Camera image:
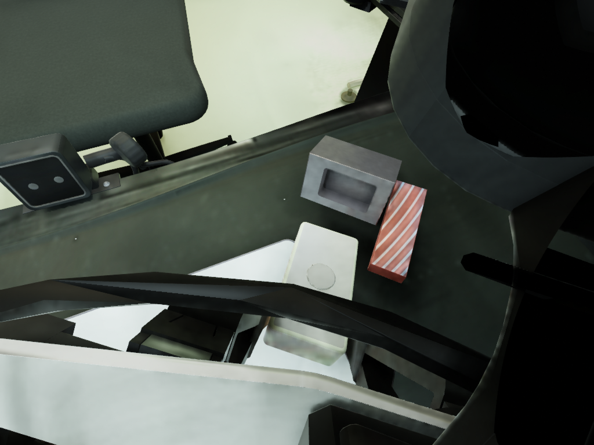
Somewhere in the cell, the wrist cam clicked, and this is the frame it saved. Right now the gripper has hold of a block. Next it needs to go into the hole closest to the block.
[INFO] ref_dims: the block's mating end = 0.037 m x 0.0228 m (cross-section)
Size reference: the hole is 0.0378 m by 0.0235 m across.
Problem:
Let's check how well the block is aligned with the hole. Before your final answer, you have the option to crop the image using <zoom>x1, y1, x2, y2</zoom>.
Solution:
<zoom>180, 100, 460, 380</zoom>
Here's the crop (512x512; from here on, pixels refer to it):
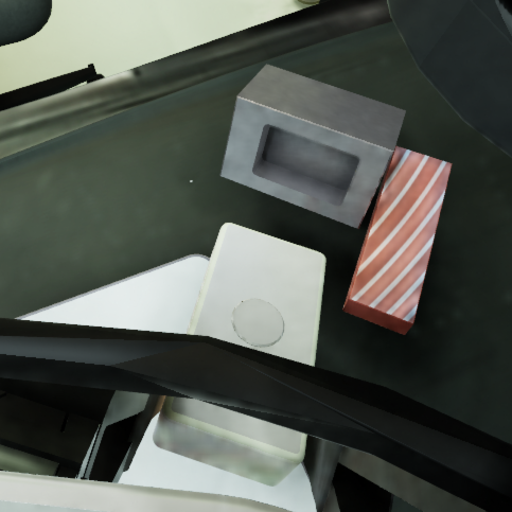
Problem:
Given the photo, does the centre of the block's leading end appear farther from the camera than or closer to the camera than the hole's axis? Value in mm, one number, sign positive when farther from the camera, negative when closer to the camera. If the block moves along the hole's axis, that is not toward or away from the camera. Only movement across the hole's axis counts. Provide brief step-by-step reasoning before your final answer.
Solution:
Leading end at (267, 255), hole at (303, 165)
Gap along the axis ≈ 37.4 mm
Pushed straight in, it lands at (296, 200)
Its miss has a component of 33.7 px farther from the camera
Scale that way ≈ 2.15 px/mm
Offset = 33.7 / 2.15 = 15.7 mm
Answer: 15.7
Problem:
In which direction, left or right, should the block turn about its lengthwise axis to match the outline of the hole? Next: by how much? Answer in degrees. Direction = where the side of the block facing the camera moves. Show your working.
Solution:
Across its leading end, its midline runs from (219, 238) to (315, 271)
Matched to the hole, that would run from (218, 241) to (316, 269)
So it's rolled about 5° right
Answer: Left, 5°
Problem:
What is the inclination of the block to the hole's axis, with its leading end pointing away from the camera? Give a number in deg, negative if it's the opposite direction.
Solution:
-6
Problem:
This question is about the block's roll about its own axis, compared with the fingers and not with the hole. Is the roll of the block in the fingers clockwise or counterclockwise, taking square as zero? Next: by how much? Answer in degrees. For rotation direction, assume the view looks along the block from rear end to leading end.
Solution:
0°
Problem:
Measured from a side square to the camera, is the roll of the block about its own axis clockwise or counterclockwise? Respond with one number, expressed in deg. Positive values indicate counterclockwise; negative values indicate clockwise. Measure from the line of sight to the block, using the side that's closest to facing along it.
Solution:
-8
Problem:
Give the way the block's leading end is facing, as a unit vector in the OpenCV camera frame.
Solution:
[0.24, -0.69, 0.68]
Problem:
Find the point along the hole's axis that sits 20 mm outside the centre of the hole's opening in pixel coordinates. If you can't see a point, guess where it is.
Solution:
(288, 192)
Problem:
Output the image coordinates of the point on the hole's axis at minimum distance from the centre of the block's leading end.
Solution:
(274, 218)
